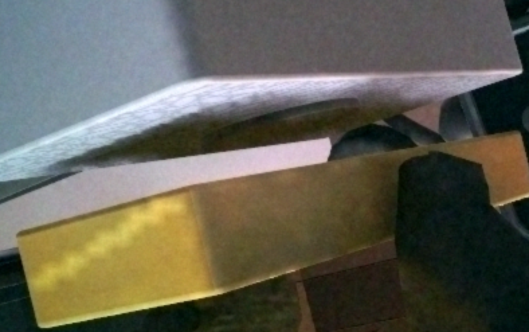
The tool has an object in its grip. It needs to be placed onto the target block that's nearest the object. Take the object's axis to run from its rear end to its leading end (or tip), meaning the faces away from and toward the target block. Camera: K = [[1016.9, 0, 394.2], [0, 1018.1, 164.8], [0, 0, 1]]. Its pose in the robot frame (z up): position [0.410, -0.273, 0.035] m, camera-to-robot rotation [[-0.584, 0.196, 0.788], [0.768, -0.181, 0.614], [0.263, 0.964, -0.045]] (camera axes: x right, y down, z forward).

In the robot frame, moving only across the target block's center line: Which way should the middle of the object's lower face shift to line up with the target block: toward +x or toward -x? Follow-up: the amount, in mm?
8 mm -x

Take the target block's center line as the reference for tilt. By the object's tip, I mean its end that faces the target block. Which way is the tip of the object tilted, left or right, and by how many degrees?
Right, 2 degrees

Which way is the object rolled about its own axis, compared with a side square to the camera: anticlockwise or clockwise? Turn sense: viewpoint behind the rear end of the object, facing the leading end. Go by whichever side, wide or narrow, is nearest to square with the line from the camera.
Anticlockwise

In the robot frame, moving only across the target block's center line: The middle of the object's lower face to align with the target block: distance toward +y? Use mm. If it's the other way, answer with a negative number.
-8

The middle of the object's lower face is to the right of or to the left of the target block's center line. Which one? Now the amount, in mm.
3 mm right

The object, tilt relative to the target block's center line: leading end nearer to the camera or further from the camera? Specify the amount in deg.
1° nearer

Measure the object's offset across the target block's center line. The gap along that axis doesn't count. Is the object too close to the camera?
No.

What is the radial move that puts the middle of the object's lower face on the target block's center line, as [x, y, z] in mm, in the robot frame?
[-7.6, -8.2, 0.0]

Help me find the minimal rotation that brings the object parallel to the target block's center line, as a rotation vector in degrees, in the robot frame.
[-1, -2, 0]

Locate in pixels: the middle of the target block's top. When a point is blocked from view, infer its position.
(282, 130)

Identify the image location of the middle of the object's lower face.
(316, 167)

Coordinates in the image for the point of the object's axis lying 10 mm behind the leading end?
(333, 244)

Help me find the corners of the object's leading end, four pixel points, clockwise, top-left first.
(5, 229), (190, 178), (522, 125), (383, 161)

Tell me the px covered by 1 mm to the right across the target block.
8.7

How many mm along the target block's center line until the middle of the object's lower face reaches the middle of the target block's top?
4 mm

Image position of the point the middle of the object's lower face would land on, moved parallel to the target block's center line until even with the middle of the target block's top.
(306, 133)
